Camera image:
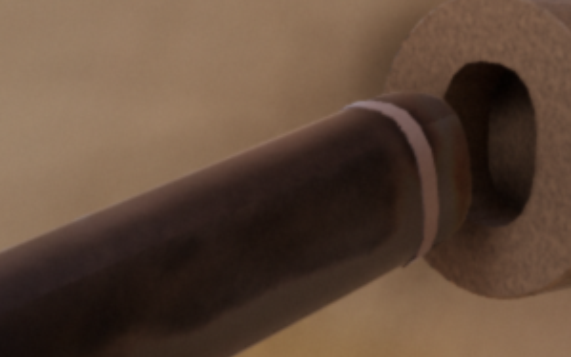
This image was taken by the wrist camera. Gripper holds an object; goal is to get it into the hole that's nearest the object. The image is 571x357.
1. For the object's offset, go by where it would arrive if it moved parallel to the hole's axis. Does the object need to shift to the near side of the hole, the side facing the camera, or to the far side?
near

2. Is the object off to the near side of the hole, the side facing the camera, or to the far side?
far

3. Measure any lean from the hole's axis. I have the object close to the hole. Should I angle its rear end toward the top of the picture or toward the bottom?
Top

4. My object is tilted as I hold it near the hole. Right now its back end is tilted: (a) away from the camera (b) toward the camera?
b

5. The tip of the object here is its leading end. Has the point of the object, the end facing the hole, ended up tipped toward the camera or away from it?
Away from it

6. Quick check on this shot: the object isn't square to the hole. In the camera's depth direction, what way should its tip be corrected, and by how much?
Toward the camera, 4°

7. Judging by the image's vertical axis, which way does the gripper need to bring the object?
Up
